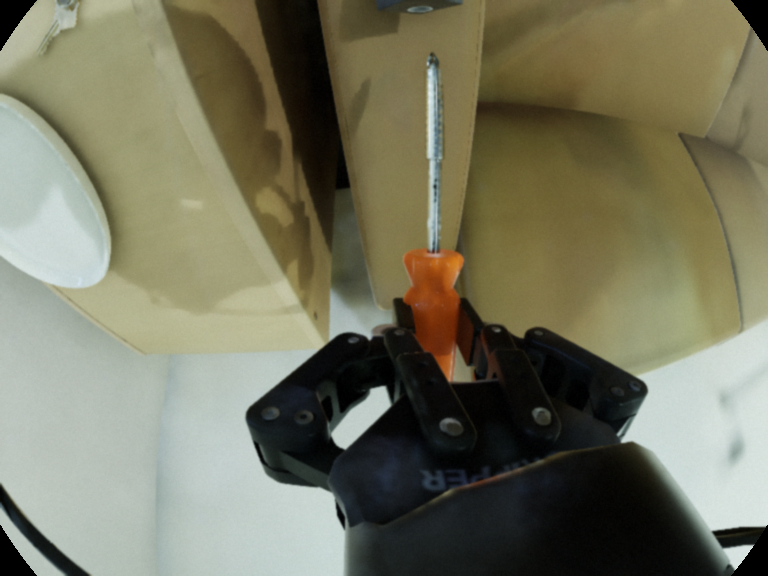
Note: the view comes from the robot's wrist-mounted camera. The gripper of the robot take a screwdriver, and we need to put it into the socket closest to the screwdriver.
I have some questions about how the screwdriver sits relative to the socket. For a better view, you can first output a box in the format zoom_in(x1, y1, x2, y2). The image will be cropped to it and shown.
zoom_in(350, 0, 490, 140)
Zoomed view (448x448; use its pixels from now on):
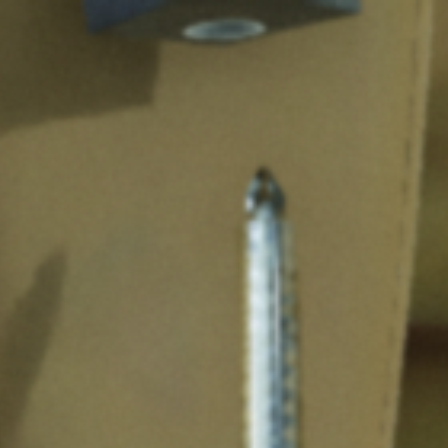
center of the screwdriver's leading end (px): [264, 167]
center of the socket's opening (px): [224, 30]
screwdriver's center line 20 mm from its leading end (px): [268, 278]
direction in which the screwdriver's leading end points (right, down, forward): [-0.01, -0.96, -0.29]
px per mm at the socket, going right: 6.2
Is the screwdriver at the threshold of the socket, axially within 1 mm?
no
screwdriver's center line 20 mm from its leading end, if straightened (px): [275, 285]
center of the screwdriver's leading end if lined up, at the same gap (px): [241, 173]
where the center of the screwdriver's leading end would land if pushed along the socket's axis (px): [247, 17]
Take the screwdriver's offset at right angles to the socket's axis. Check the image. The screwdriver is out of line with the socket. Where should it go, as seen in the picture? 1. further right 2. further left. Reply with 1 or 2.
2
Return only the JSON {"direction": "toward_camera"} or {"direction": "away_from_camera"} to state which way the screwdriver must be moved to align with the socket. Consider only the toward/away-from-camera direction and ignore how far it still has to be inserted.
{"direction": "away_from_camera"}
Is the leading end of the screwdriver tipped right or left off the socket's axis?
right
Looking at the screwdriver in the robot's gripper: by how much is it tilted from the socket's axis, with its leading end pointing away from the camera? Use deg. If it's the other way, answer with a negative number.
+20
